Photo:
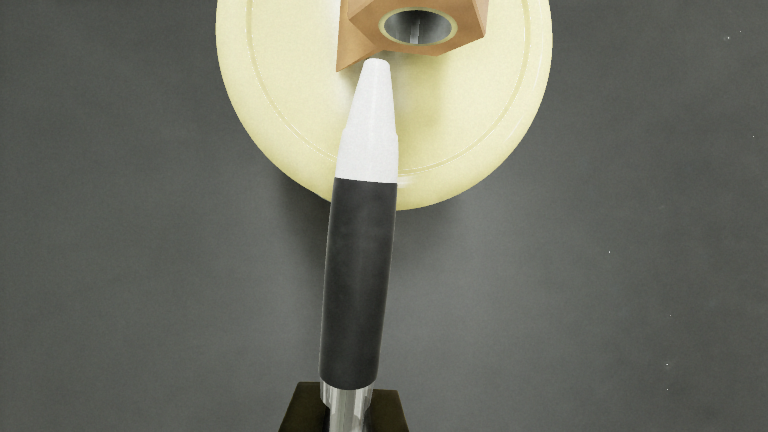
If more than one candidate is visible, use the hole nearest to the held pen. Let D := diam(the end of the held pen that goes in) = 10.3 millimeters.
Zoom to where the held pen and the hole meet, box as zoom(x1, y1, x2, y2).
zoom(150, 0, 520, 370)
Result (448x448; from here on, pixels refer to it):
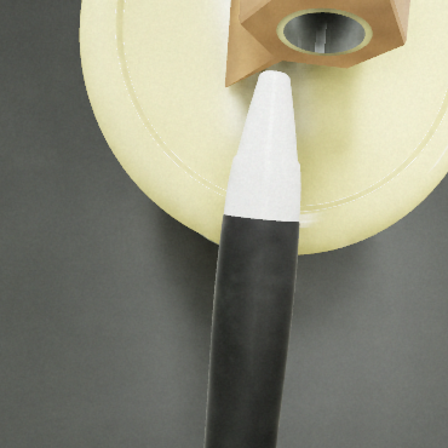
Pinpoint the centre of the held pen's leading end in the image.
(274, 75)
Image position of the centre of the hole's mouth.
(323, 34)
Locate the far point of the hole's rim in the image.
(320, 52)
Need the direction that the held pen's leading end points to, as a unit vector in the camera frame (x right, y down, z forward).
[0.10, -0.99, -0.14]
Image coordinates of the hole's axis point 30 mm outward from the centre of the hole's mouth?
(305, 254)
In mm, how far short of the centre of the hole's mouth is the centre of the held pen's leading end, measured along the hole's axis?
7 mm
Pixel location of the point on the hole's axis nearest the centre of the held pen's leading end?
(319, 86)
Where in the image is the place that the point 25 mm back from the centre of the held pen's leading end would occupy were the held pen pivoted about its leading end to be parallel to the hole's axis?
(260, 265)
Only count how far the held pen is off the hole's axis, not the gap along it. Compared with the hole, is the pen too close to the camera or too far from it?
Too close
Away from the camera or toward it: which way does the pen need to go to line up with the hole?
away
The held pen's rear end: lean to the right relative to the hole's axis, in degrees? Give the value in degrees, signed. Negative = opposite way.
-1.2
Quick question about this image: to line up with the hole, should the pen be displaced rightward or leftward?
It should be displaced rightward.
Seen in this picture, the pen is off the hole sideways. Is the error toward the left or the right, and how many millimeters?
Toward the left, 6 mm
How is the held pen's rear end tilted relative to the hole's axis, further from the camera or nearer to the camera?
Further
